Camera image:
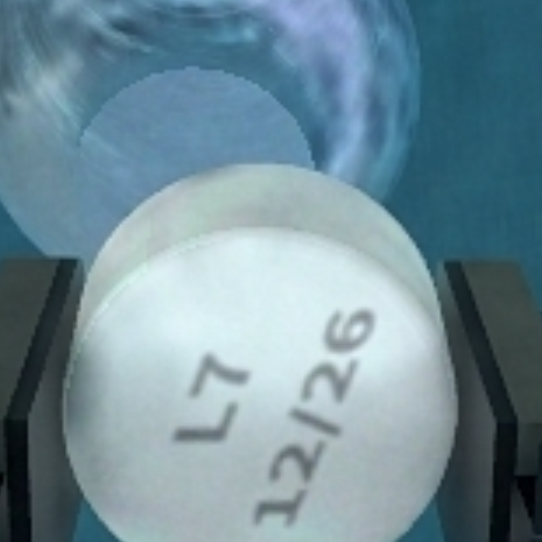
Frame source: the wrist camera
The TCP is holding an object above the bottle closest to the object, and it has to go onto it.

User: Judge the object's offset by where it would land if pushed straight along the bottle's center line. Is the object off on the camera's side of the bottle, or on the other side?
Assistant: the other side
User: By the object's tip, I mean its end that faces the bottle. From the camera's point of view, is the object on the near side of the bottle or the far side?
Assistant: The far side.
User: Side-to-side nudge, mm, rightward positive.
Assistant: -5.6 mm
